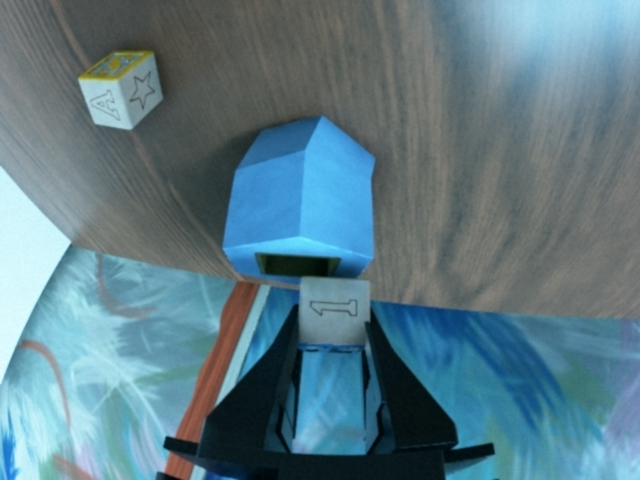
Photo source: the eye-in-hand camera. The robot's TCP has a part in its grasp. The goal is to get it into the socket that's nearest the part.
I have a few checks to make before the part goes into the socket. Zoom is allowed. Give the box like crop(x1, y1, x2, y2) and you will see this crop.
crop(230, 230, 440, 440)
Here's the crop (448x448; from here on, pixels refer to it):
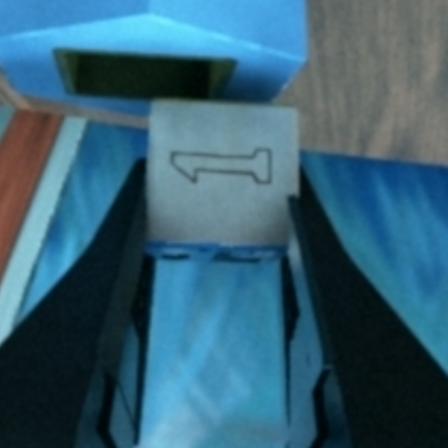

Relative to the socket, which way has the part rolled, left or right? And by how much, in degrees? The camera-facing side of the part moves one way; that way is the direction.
left, 2 deg

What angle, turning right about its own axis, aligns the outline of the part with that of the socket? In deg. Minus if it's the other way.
2

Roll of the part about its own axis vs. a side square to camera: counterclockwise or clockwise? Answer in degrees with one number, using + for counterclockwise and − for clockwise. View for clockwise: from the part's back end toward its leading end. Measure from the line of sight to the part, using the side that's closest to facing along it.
-5

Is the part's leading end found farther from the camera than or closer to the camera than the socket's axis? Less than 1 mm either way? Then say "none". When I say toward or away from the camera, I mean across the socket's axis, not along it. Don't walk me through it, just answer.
farther

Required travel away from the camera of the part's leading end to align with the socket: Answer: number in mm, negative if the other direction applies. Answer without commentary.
-11.4

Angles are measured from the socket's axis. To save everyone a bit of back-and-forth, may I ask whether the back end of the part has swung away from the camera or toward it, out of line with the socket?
Toward

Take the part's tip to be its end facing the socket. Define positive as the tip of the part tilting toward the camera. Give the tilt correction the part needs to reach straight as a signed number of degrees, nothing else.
4

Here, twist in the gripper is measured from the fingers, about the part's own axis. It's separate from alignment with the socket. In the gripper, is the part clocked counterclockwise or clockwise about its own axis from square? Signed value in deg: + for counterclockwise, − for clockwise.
-5

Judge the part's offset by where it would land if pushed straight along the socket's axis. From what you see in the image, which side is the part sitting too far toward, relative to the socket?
The right
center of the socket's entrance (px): [143, 79]
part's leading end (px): [218, 121]
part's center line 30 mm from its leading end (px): [215, 254]
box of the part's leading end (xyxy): [151, 95, 299, 141]
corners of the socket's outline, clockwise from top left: [63, 51], [226, 61], [208, 102], [75, 94]
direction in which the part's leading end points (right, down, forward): [0.04, -0.90, 0.43]
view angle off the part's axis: 73 deg
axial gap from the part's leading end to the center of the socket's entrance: 5.8 mm
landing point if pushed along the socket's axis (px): [219, 96]
